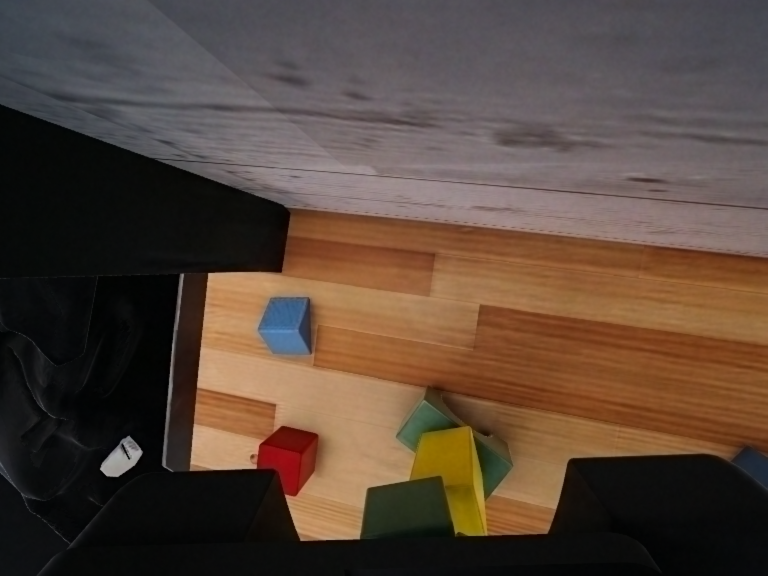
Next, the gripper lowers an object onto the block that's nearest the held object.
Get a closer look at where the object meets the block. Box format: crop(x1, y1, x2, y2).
crop(270, 306, 540, 576)
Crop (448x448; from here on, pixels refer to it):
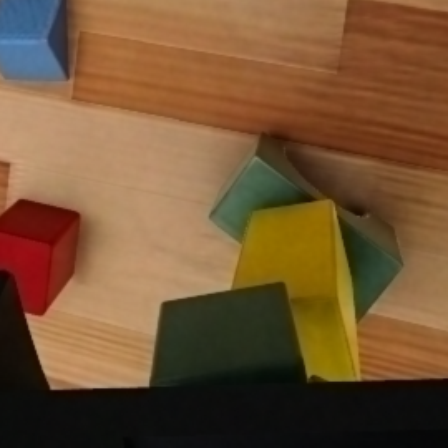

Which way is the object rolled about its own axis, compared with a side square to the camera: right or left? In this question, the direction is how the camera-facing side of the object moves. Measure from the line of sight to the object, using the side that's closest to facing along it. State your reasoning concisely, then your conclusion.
Across its leading end, its midline runs from (171, 361) to (296, 340)
Square to the camera, that would run from (170, 353) to (297, 347)
So it's rolled about 7° left
Answer: Left

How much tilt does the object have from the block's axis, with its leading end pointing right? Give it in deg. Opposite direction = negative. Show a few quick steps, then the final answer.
Leading end at (233, 350)
10 mm back along its center line: (235, 379)
If it were straight, that would be at (227, 380)
The difference has a component of 8.2 px right
At about 4.77 px/mm, that's 8.2 / 4.77 = 1.7 mm
Its rear end leans asin(1.7 / 10) = 10° that way, so its leading end points left
Answer: -10

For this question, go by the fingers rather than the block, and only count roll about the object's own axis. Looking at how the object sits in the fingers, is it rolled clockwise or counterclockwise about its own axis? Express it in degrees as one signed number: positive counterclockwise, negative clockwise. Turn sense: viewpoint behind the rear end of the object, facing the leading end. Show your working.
Across its leading end, its midline runs from (171, 361) to (296, 340)
Square in the fingers, that would run from (170, 352) to (297, 348)
So it's rolled about 8° counterclockwise
Answer: 8

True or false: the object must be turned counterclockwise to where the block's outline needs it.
True

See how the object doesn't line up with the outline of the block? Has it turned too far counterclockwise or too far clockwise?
clockwise

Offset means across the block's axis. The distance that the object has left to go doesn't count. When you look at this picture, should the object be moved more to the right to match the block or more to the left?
right

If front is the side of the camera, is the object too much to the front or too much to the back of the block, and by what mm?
Too much to the front, 7.8 mm.

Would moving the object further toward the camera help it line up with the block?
No

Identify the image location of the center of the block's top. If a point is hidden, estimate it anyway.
(292, 358)

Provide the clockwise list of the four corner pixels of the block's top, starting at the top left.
(223, 308), (336, 295), (363, 409), (249, 418)

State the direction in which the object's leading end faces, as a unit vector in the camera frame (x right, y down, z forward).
[0.03, -0.02, 1.00]

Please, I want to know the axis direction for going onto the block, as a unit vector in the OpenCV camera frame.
[0.21, -0.05, 0.98]

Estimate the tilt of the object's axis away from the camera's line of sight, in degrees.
32

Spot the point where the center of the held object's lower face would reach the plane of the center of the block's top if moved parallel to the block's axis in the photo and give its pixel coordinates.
(241, 314)
